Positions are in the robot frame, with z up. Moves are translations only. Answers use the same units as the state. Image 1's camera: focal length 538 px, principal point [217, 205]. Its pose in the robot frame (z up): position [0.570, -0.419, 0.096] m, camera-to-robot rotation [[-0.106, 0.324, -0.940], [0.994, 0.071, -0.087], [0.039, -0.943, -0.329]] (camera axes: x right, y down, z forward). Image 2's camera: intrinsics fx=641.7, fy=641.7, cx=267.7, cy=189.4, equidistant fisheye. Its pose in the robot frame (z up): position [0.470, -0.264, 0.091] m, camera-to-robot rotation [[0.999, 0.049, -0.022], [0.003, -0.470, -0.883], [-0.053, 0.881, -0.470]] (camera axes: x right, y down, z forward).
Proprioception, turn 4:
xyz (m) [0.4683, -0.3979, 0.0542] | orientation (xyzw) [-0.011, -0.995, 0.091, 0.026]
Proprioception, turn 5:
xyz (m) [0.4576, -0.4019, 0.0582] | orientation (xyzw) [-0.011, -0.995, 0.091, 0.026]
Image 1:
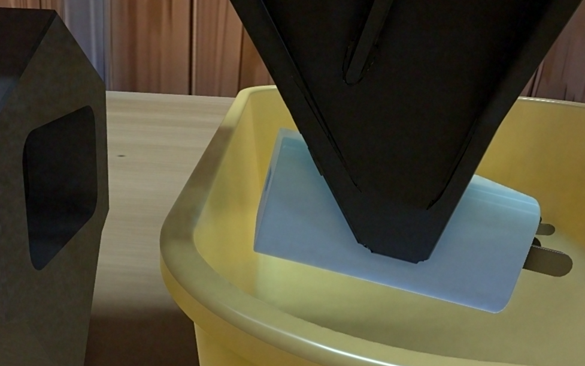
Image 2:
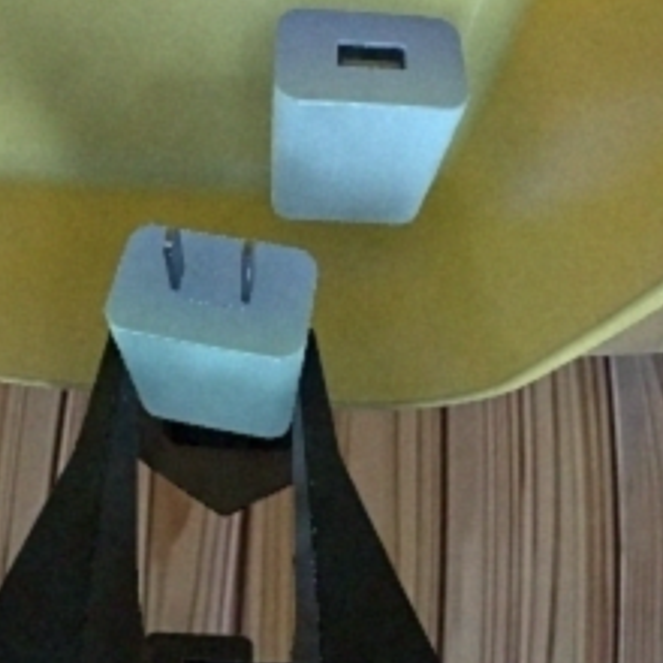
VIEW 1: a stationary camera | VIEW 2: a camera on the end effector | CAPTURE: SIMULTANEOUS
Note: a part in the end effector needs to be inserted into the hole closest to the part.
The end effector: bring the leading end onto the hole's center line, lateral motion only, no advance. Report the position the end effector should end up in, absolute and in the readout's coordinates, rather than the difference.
[0.4575, -0.4019, 0.0557]
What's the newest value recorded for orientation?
[-0.011, -0.995, 0.091, 0.026]
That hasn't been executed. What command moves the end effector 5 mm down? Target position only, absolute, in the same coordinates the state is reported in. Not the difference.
[0.4576, -0.4019, 0.0532]
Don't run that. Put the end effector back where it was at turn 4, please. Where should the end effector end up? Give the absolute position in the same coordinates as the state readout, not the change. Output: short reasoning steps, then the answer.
Now at [0.4576, -0.4019, 0.0582]
Move by [0.0107, 0.0040, -0.0040]
x: 0.4576 + 0.0107 = 0.4683
y: -0.4019 + 0.0040 = -0.3979
z: 0.0582 - 0.0040 = 0.0542
So: [0.4683, -0.3979, 0.0542]
